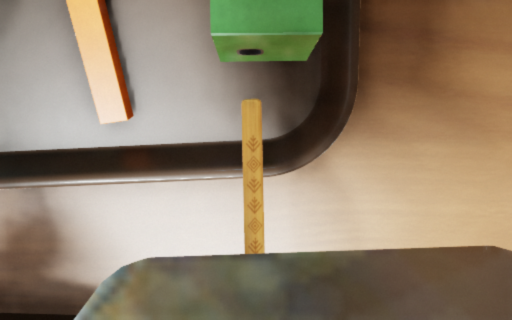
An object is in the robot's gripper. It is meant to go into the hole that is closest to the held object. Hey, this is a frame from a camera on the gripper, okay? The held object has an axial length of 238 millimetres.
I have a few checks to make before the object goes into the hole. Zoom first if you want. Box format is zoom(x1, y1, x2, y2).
zoom(160, 0, 340, 180)
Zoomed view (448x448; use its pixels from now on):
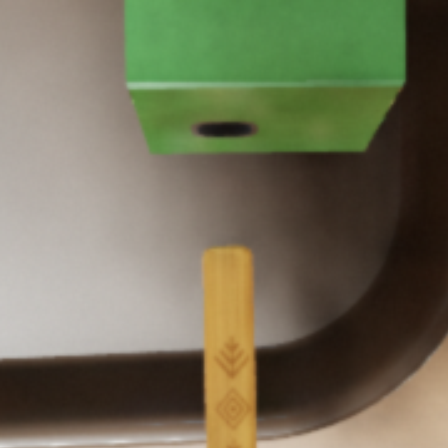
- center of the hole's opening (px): [224, 129]
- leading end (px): [227, 248]
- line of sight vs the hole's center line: 76°
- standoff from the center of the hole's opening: 17.2 mm
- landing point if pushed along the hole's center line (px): [225, 123]
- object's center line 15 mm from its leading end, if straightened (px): [228, 356]

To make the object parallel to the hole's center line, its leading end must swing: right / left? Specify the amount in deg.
0°

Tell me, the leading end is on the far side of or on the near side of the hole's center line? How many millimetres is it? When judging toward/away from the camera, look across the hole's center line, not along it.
near side, 3.4 mm

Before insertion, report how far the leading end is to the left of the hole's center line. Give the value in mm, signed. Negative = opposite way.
-0.2
